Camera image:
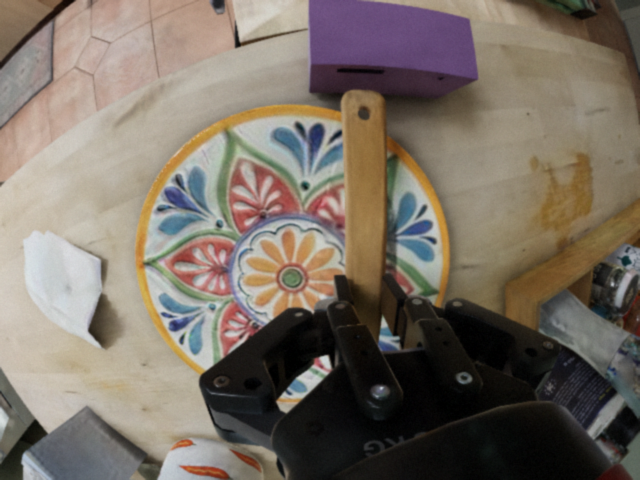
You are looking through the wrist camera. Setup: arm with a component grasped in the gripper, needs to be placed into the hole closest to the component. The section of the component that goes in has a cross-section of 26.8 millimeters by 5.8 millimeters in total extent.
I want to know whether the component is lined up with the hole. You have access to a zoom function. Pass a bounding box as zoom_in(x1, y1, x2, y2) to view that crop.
zoom_in(290, 0, 540, 250)
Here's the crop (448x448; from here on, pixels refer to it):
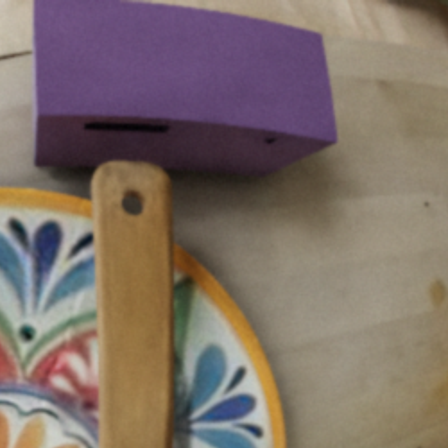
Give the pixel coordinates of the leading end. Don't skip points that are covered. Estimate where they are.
(130, 164)
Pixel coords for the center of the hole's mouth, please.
(127, 127)
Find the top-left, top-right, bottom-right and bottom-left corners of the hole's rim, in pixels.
(85, 122), (171, 125), (165, 132), (83, 129)
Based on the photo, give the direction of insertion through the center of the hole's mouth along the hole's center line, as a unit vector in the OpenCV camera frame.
[-0.03, -0.97, -0.24]
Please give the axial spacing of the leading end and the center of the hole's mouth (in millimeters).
13
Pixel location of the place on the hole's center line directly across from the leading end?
(129, 162)
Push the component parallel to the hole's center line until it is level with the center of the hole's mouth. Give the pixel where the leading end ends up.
(128, 129)
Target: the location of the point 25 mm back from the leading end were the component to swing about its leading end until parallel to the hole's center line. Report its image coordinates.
(133, 235)
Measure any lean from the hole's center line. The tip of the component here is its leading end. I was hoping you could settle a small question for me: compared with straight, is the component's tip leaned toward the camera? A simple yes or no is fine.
No
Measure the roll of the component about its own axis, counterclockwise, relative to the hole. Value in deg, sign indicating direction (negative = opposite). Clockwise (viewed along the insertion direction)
+2
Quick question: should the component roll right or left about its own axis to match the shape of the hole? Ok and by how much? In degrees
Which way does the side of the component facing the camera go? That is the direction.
2° right
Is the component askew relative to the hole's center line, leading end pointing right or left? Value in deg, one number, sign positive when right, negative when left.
+1
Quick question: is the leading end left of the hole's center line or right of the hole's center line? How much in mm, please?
0 mm
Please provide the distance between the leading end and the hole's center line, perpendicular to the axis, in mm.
3
